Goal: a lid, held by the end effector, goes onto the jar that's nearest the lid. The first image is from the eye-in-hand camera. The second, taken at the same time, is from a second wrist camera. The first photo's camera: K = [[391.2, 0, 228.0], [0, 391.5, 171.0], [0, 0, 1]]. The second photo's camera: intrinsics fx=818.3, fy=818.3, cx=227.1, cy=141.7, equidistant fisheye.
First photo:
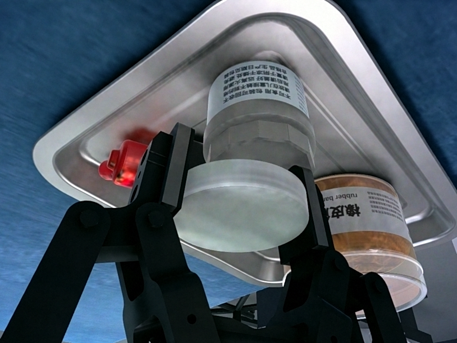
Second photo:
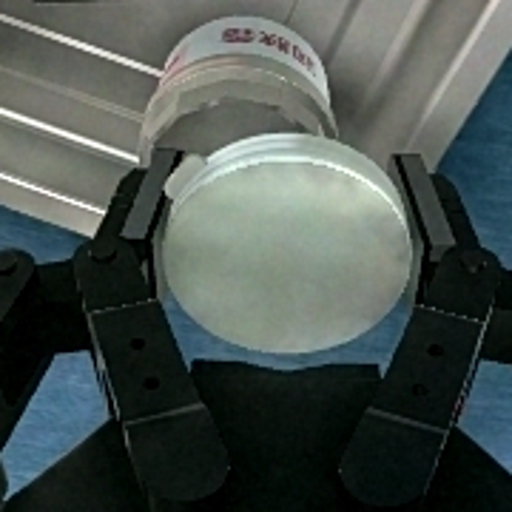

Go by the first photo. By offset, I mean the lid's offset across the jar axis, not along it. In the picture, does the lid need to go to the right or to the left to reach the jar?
It needs to go to the right.
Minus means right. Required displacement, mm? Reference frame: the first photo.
-10 mm
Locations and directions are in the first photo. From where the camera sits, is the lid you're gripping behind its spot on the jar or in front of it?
In front
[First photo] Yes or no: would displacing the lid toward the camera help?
No
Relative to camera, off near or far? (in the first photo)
Near
